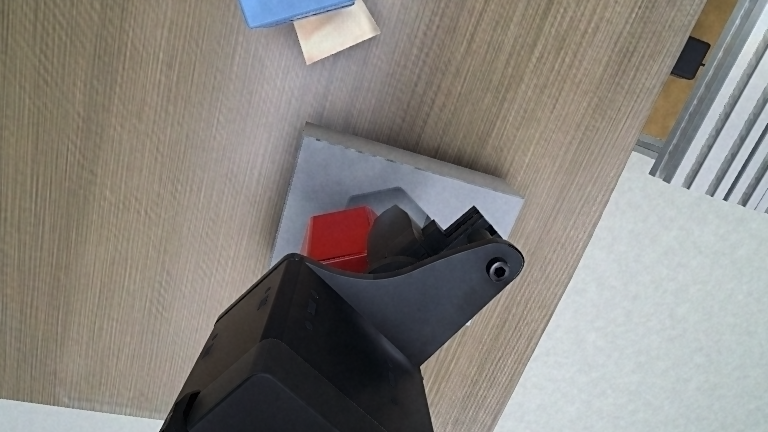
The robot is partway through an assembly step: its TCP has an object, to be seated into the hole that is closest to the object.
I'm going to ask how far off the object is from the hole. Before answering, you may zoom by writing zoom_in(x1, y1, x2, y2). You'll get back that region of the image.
zoom_in(220, 100, 530, 410)
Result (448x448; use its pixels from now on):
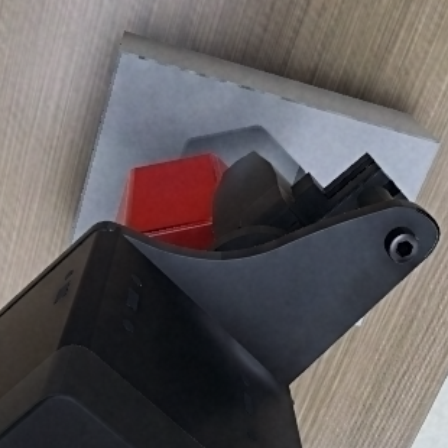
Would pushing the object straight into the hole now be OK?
Not yet. Shift the object 1.57 cm to the right and 0.38 cm further from the camera. Then push it straight in.
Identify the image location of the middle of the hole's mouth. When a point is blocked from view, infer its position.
(236, 190)
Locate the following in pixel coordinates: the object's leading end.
(188, 223)
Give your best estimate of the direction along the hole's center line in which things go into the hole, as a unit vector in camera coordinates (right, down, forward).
[-0.11, -0.37, 0.92]
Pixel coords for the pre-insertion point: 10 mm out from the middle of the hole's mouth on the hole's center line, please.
(239, 203)
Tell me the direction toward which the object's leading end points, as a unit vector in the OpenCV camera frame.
[-0.11, -0.37, 0.92]
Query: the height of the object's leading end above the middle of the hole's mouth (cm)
2.49
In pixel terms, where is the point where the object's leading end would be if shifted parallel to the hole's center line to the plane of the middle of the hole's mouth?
(185, 188)
